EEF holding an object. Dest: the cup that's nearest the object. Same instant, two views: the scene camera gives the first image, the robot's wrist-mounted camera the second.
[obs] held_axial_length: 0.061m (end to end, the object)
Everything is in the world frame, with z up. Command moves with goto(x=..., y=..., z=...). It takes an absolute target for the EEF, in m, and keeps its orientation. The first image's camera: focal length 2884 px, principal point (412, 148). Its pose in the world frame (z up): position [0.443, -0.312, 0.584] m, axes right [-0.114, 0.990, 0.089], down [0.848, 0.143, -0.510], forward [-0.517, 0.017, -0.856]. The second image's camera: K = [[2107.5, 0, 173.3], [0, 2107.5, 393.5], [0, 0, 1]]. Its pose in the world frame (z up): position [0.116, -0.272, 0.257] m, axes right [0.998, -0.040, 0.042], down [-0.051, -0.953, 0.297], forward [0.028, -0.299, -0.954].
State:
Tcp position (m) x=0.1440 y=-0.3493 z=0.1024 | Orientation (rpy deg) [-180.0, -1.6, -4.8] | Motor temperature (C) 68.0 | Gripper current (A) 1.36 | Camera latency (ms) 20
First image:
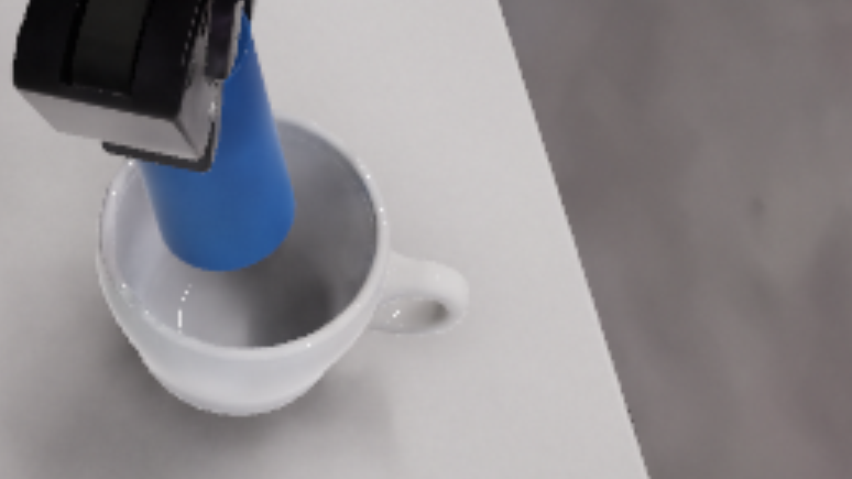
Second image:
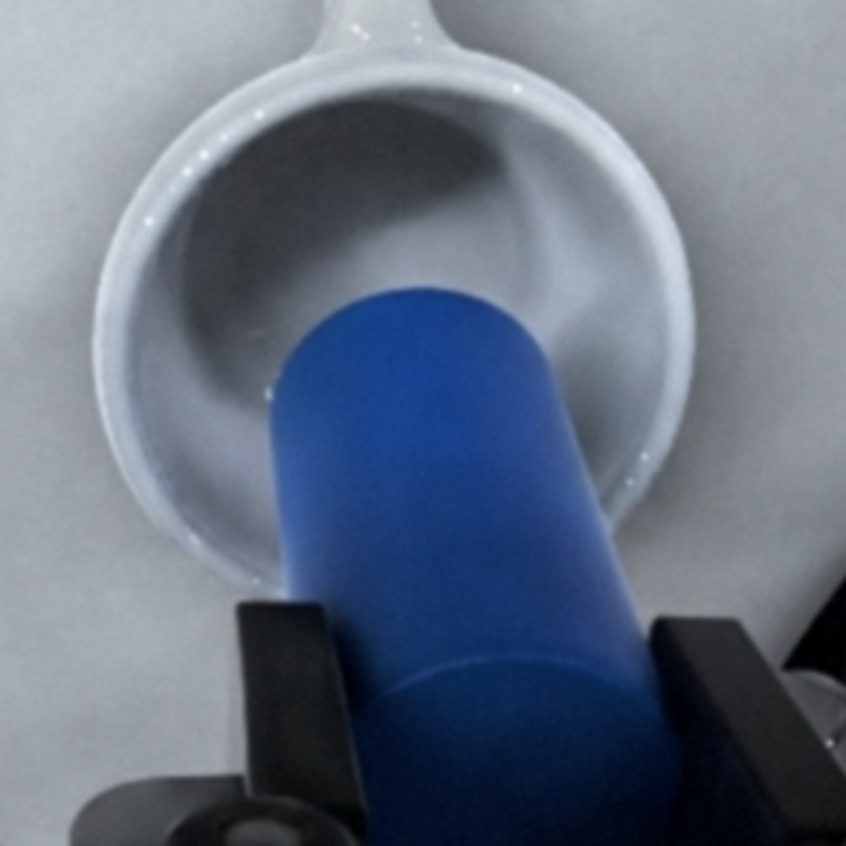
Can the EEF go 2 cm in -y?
goto(x=0.1440, y=-0.3693, z=0.1024)
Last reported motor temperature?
68.0 C
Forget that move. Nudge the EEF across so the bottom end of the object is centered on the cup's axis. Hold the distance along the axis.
goto(x=0.1437, y=-0.3455, z=0.1024)
